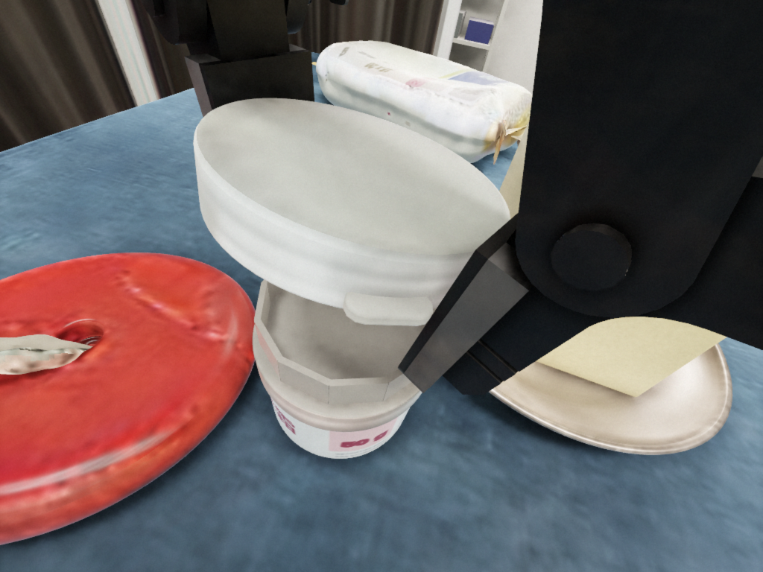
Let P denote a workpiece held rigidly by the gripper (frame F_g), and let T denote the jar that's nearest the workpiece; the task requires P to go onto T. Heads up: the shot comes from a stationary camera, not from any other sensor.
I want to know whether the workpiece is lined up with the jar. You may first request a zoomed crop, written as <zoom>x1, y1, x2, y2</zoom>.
<zoom>200, 40, 660, 500</zoom>
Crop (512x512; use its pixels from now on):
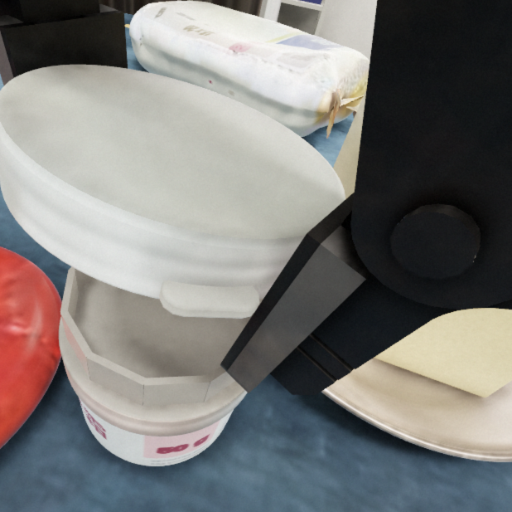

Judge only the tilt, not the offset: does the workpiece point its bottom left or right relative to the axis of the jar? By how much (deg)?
8° left

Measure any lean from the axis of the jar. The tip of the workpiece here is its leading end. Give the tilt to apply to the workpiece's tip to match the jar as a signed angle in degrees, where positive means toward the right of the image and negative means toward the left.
+8°

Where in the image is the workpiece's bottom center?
(173,191)

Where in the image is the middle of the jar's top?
(170,289)

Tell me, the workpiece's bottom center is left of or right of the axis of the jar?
Left

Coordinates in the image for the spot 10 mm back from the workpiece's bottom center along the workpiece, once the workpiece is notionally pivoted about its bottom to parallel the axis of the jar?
(179,134)

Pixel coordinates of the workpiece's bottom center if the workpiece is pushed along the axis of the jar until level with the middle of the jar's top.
(164,287)

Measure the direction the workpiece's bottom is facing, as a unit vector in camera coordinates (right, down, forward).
[-0.28, 0.71, 0.65]

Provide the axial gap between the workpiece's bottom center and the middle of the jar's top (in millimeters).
25.2

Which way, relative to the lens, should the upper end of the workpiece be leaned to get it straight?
Toward the lens

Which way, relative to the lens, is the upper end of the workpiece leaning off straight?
Away from the lens
